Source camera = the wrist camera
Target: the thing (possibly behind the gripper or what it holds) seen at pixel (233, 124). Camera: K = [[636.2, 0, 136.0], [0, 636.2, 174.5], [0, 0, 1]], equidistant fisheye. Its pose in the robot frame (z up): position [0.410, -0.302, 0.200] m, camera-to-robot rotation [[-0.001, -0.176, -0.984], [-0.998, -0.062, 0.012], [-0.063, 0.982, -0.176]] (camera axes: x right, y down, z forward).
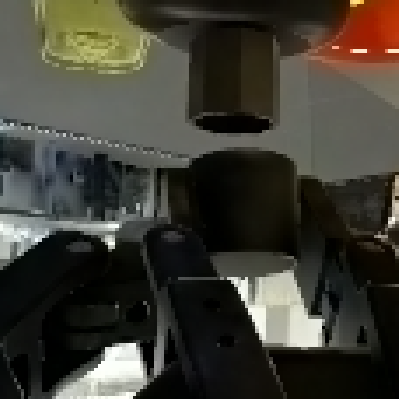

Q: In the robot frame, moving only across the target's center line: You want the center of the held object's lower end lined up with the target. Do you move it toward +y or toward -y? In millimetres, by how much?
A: +y, 2.9 mm

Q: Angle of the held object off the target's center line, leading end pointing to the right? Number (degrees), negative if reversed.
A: -2

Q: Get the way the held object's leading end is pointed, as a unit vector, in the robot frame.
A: [-0.20, 0.01, -0.98]

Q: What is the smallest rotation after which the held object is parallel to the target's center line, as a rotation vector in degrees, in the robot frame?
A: [0, -11, 0]

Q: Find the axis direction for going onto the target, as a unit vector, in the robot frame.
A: [0.00, 0.00, -1.00]

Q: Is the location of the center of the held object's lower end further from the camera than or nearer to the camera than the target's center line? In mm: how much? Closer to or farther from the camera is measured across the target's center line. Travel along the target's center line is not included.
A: Hard to tell from this view: probably between 2.0 mm nearer and 13.0 mm further. I'd look again from closer, or from another side.

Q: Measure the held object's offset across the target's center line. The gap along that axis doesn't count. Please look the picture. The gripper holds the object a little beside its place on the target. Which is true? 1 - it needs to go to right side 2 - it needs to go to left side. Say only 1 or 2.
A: 2

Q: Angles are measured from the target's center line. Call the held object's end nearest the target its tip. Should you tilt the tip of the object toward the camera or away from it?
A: toward

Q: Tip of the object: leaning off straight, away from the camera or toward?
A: Away

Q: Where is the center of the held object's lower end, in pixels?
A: (241, 170)

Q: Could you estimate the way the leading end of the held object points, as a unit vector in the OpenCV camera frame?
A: [0.06, -0.93, 0.36]

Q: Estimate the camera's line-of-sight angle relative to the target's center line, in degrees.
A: 75°

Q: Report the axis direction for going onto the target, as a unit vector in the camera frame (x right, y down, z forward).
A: [0.06, -0.98, 0.18]

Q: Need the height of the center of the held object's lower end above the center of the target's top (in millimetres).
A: 11.8 mm

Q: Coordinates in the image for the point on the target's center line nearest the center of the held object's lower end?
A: (232, 168)

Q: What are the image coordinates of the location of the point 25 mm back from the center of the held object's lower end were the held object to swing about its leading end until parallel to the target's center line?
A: (238, 263)

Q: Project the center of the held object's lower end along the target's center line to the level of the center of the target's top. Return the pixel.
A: (243, 127)

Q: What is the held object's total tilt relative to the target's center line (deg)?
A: 11°
